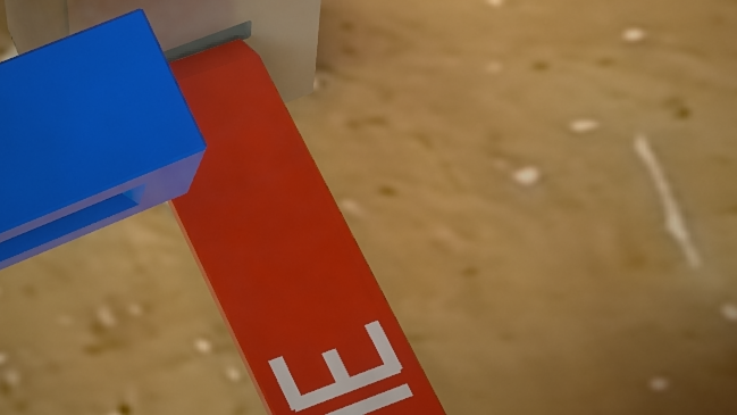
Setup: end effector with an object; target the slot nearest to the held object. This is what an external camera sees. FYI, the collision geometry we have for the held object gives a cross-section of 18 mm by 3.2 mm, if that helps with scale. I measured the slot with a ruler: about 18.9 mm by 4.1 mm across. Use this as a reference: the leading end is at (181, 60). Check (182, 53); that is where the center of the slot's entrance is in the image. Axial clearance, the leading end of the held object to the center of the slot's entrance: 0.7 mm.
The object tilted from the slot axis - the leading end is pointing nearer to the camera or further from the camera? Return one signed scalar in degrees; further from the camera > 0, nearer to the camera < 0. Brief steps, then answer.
If it were straight, the object would be seen about 61° from end-on
It's seen about 54° from end-on
Its rear end leans 61 - 54 = 7° nearer to the camera, so its leading end points further from the camera
Final answer: 7
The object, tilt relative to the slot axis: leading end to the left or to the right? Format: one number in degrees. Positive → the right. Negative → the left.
0
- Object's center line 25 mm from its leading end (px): (256, 211)
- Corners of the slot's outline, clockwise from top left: (112, 70), (251, 19), (251, 37), (113, 87)
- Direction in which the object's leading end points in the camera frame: [-0.39, -0.73, 0.56]
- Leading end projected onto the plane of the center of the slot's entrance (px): (179, 56)
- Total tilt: 7 degrees
